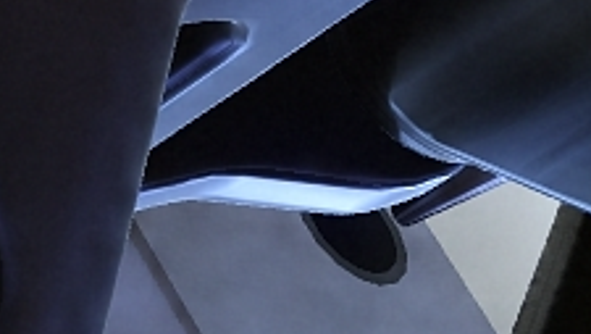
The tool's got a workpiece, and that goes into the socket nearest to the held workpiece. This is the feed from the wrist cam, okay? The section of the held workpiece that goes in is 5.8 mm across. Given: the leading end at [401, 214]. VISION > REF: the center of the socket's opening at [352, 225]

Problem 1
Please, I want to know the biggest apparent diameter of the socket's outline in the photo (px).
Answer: 117 px
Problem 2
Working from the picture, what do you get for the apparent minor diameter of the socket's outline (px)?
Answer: 59 px
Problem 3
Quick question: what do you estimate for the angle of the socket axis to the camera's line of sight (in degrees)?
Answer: 61°
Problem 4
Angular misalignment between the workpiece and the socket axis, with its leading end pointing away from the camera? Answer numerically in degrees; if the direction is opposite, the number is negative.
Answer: 6
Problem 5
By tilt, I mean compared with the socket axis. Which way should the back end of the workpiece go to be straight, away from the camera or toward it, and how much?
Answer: Away from the camera, 6 degrees.
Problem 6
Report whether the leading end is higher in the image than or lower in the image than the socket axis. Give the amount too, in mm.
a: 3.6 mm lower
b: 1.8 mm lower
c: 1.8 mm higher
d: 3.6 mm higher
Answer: b
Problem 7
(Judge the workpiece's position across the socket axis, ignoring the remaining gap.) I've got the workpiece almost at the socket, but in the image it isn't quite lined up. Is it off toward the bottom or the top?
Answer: bottom
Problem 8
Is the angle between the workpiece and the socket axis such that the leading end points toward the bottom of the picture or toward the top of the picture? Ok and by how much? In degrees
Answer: Up, 6°
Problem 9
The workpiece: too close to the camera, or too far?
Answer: Too far
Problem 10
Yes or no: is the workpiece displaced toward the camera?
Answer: No
